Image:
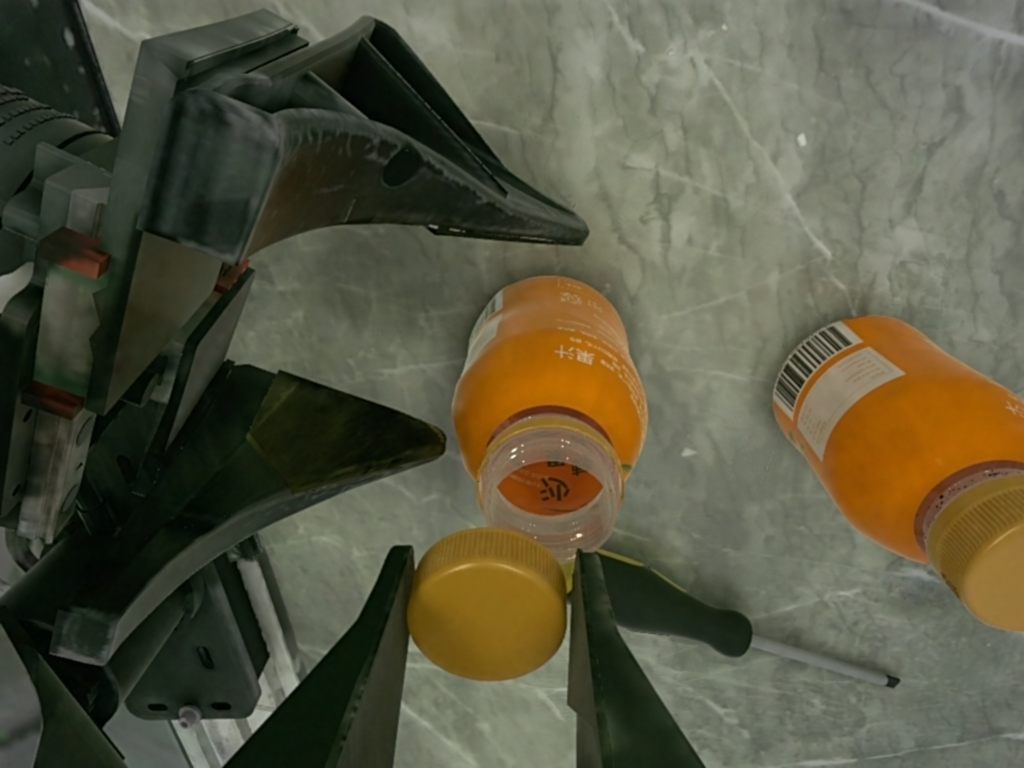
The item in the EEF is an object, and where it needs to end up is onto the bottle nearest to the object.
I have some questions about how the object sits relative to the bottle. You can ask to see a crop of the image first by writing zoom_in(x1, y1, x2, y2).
zoom_in(330, 370, 710, 750)
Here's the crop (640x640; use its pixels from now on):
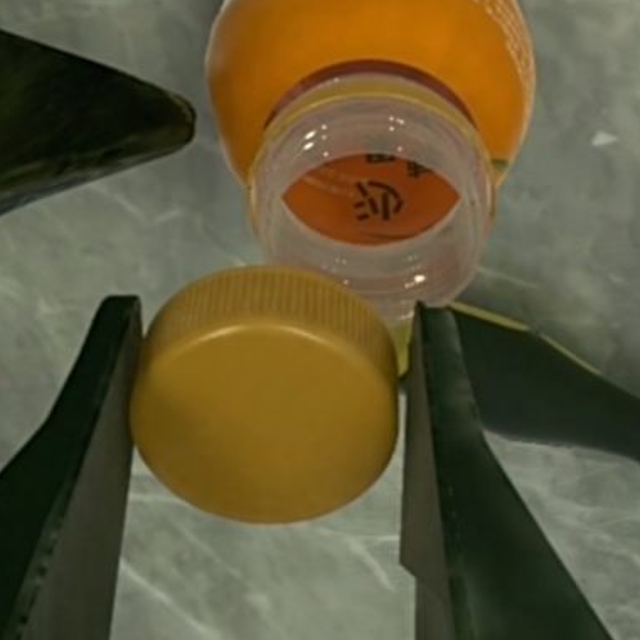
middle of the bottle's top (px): [371, 241]
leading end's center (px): [269, 369]
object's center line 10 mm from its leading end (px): [264, 417]
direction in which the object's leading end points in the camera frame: [0.03, -0.41, 0.91]
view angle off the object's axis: 42°
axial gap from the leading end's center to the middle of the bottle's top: 6.2 mm
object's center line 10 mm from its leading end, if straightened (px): [263, 418]
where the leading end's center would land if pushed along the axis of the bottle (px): [272, 342]
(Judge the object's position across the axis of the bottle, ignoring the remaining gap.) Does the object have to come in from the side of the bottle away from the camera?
Yes
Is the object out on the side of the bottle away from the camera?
Yes
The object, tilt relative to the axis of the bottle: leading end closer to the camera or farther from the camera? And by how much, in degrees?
farther, 1°
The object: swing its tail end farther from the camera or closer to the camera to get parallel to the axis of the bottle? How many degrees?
farther, 1°
